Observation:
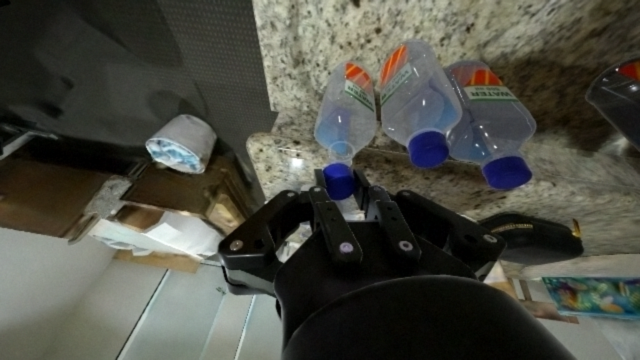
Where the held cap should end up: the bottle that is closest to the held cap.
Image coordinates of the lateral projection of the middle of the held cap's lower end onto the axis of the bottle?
[337, 182]
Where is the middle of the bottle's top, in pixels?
[340, 162]
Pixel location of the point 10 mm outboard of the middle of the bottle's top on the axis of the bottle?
[339, 169]
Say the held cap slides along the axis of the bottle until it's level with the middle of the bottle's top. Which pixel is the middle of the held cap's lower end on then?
[338, 156]
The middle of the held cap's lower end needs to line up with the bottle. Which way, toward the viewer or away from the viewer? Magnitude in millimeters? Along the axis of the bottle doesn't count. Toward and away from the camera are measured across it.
away, 9.0 mm
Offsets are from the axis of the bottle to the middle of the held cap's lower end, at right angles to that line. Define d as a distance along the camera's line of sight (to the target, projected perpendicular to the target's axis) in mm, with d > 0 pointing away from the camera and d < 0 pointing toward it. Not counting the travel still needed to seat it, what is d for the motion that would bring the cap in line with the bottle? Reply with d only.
9.0
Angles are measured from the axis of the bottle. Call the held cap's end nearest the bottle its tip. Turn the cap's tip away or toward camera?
toward
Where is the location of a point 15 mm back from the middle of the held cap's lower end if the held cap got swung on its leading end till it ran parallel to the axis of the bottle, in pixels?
[334, 190]
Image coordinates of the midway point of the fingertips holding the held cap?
[336, 178]
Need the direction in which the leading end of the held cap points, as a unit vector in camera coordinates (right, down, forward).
[-0.06, -0.62, 0.78]
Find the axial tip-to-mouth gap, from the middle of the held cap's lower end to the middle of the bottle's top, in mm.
26.4 mm
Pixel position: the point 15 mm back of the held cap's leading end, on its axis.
[338, 187]
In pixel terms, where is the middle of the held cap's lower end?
[336, 176]
